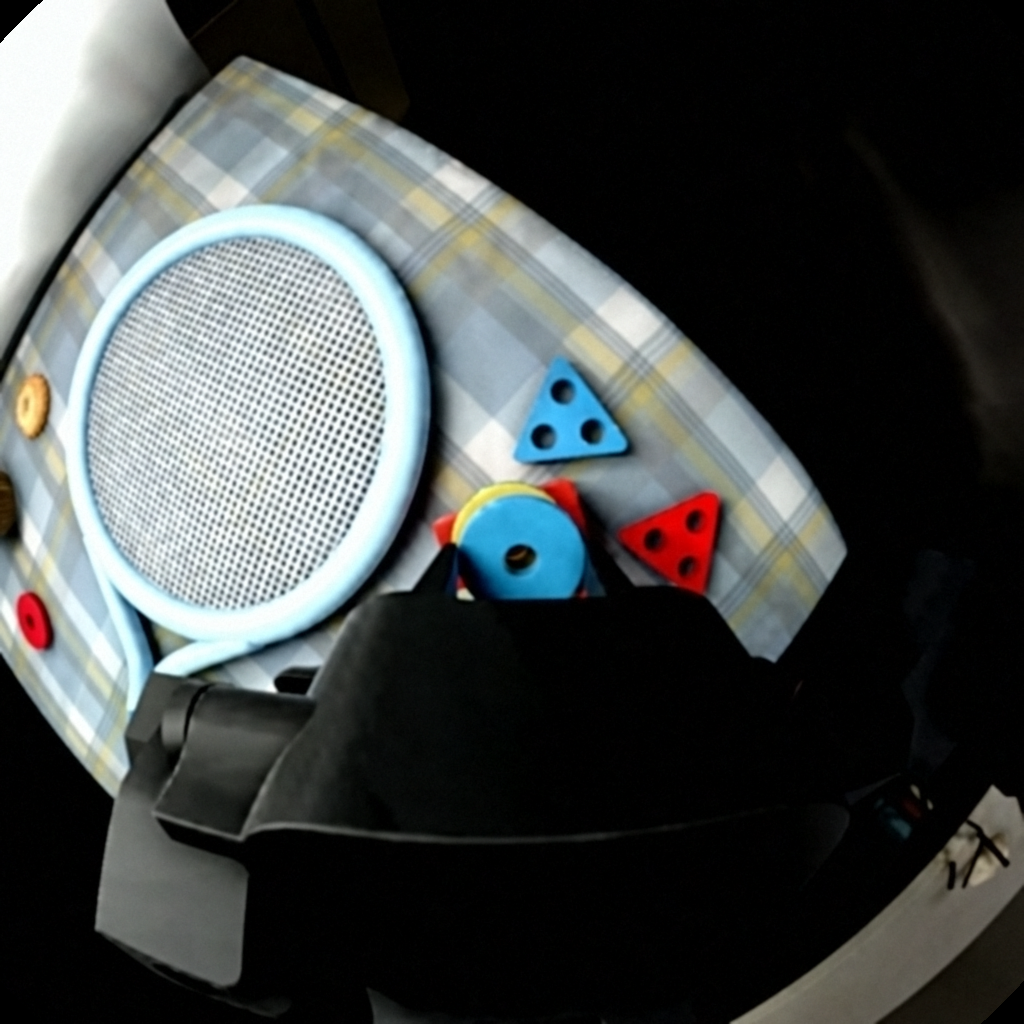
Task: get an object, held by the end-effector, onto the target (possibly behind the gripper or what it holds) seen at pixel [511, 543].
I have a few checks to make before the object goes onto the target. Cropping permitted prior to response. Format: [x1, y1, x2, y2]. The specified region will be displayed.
[400, 460, 620, 680]
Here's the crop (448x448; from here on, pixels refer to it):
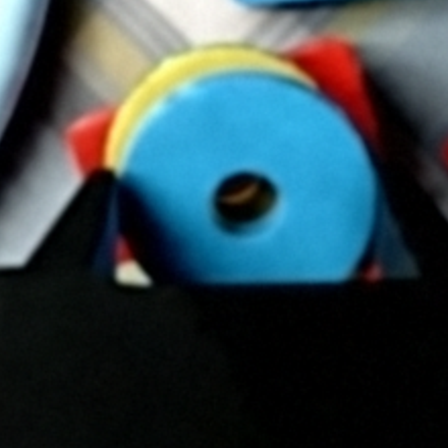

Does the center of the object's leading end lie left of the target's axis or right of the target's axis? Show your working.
Leading end at (245, 190), target at (227, 170)
Gap along the axis ≈ 5.5 mm
Pushed straight on, it lands at (245, 184)
Its miss has a component of 17.2 px right
Scale that way ≈ 5.55 px/mm
Offset = 17.2 / 5.55 = 3.1 mm
Final answer: right

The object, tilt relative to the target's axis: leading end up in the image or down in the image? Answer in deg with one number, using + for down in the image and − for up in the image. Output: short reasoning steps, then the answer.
Leading end at (245, 190)
10 mm back along its center line: (247, 211)
If it were straight, that would be at (247, 201)
The difference has a component of 9.5 px down in the image
At about 5.93 px/mm, that's 9.5 / 5.93 = 1.6 mm
Its rear end leans asin(1.6 / 10) = 9° that way, so its leading end points up in the image
Final answer: -9

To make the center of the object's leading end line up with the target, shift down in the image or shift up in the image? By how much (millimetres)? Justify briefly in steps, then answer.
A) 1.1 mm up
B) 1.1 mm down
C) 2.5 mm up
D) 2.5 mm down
Leading end at (245, 190), target at (227, 170)
Gap along the axis ≈ 5.5 mm
Pushed straight on, it lands at (245, 184)
Its miss has a component of 13.8 px down in the image
Scale that way ≈ 5.46 px/mm
Offset = 13.8 / 5.46 = 2.5 mm
Final answer: C

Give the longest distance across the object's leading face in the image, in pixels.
250

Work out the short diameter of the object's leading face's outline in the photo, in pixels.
233

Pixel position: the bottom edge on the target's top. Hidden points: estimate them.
(227, 289)

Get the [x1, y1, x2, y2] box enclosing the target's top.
[108, 50, 349, 288]

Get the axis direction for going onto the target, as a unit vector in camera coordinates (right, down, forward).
[-0.01, -0.10, 0.99]

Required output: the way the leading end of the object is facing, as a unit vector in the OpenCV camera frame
[-0.01, -0.26, 0.97]

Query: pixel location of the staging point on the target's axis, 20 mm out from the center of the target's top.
(228, 191)
